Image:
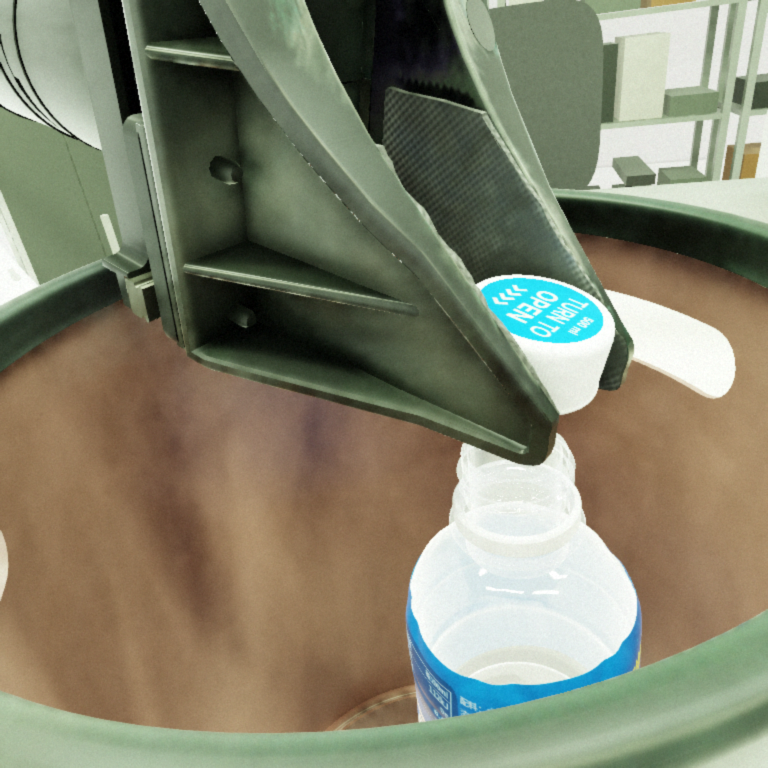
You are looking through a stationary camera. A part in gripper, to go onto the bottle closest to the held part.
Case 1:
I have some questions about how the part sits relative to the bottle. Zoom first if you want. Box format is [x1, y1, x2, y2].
[370, 250, 630, 510]
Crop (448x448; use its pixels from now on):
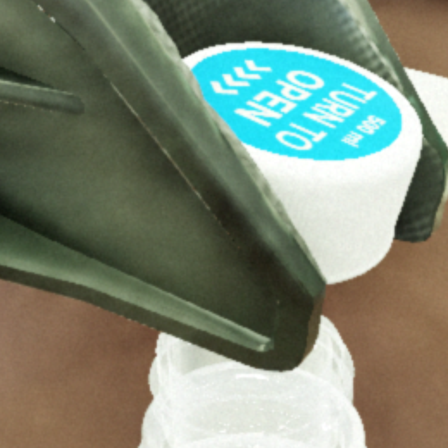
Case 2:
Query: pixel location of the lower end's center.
x=263, y=204
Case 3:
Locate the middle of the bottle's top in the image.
x=248, y=343
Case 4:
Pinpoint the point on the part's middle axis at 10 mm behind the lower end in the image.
x=282, y=136
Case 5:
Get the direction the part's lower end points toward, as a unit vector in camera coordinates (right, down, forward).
[-0.07, 0.79, 0.61]
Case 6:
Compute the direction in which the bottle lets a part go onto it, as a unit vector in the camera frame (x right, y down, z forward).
[0.11, 0.86, 0.49]
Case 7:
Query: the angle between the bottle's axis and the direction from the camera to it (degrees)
54°
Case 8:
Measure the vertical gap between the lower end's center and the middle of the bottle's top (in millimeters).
21.8 mm
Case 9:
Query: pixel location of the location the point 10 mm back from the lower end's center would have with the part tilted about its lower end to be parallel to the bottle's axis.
x=263, y=130
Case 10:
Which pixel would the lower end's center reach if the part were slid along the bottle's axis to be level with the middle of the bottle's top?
x=263, y=347
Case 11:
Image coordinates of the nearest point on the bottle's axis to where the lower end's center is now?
x=247, y=201
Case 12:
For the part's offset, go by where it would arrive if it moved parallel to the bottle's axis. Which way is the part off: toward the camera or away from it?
Toward the camera, 0.9 mm.
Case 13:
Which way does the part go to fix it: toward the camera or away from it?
Away from the camera, 0.9 mm.
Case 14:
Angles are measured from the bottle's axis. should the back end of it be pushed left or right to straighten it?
left
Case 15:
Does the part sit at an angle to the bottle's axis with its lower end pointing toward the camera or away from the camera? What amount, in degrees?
away, 6°
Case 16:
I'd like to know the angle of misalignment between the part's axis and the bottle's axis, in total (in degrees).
14°
